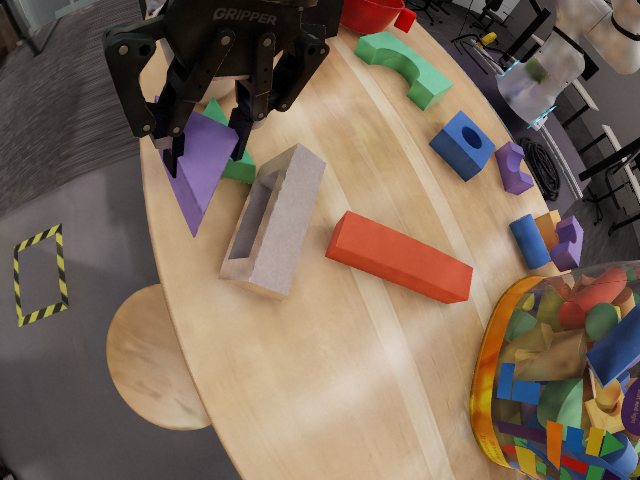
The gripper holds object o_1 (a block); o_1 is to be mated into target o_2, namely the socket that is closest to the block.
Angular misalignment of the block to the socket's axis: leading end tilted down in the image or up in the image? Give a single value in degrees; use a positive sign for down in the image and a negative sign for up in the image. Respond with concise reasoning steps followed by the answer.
Leading end at (217, 183)
50 mm back along its center line: (156, 156)
If it were straight, that would be at (157, 149)
The difference has a component of 6.4 px down in the image
At about 1.47 px/mm, that's 6.4 / 1.47 = 4.4 mm
Its back end leans asin(4.4 / 50) = 5° that way, so its leading end points up in the image
So: -5

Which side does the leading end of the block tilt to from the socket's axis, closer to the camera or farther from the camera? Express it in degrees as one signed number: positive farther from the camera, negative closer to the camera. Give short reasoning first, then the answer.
If it were straight, the block would be seen about 79° from end-on
It's seen about 90° from end-on
Its back end leans 90 - 79 = 11° farther from the camera, so its leading end points closer to the camera
So: -11

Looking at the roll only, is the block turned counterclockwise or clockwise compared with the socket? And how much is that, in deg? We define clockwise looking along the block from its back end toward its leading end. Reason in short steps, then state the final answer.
Across its leading end, its midline runs from (198, 228) to (234, 148)
Matched to the socket, that would run from (197, 231) to (237, 143)
So it's rolled about 11° counterclockwise
So: 11 degrees counterclockwise
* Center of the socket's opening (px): (253, 214)
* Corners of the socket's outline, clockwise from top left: (257, 181), (281, 167), (248, 257), (227, 259)
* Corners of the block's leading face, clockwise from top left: (242, 132), (194, 238), (204, 215), (227, 161)
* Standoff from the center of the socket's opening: 39.0 mm
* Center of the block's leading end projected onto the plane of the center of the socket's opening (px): (261, 208)
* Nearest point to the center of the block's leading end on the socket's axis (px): (211, 191)
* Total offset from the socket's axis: 11.9 mm
